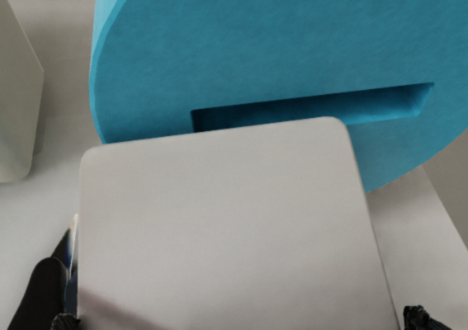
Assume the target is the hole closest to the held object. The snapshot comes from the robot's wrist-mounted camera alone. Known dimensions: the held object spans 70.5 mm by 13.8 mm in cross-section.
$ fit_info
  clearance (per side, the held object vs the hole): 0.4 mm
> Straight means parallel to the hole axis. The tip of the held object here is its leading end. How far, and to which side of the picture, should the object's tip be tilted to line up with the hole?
4° to the left

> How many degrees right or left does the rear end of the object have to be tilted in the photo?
4° right.

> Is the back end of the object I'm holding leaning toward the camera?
No.

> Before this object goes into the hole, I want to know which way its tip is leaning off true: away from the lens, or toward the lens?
Toward the lens

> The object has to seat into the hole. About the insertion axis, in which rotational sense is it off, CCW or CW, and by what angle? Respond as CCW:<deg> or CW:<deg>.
CCW:3

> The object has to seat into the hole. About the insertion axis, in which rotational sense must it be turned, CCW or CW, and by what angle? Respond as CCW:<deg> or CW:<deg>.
CW:3
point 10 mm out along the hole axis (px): (323, 139)
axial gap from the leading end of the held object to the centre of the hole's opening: 4.4 mm
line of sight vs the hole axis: 50 degrees
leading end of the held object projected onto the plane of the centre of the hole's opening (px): (215, 128)
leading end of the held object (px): (217, 139)
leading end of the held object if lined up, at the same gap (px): (318, 124)
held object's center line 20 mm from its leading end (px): (225, 208)
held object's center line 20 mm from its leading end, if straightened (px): (227, 200)
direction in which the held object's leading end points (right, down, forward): [-0.15, -0.91, 0.38]
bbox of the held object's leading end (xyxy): [84, 112, 339, 165]
